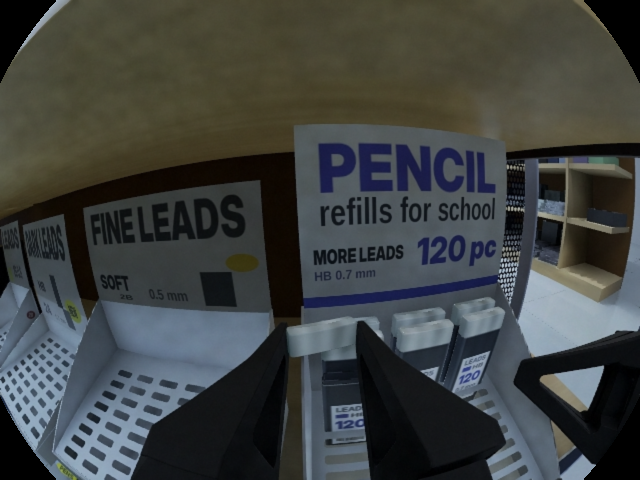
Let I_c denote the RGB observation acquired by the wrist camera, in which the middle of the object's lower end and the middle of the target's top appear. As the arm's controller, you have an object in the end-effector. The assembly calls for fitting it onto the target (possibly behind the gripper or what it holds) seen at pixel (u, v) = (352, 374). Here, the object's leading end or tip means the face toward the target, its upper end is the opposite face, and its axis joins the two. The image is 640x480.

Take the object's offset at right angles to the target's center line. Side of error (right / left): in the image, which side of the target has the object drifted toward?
Left
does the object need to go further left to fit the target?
no
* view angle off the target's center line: 46°
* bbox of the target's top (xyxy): [322, 367, 381, 381]
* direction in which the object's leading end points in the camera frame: [0.02, 0.99, 0.14]
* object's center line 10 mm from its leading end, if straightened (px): (321, 329)
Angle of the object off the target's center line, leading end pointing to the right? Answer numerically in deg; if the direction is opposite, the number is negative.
0
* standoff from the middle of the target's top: 19.4 mm
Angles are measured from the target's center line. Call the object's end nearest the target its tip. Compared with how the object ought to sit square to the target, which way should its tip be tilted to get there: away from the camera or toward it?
Away from the camera
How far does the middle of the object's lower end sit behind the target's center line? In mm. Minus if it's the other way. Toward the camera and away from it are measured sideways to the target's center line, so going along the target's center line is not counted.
-1.0
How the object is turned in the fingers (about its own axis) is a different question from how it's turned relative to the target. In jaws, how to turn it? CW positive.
+20°
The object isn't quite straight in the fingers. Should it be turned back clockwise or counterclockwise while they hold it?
It should be turned back clockwise, 20 degrees.
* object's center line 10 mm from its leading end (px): (322, 328)
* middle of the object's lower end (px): (322, 347)
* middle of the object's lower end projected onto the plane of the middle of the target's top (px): (323, 376)
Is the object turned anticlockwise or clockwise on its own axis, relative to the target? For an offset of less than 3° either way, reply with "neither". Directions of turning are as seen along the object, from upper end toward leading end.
anticlockwise
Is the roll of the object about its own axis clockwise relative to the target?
no
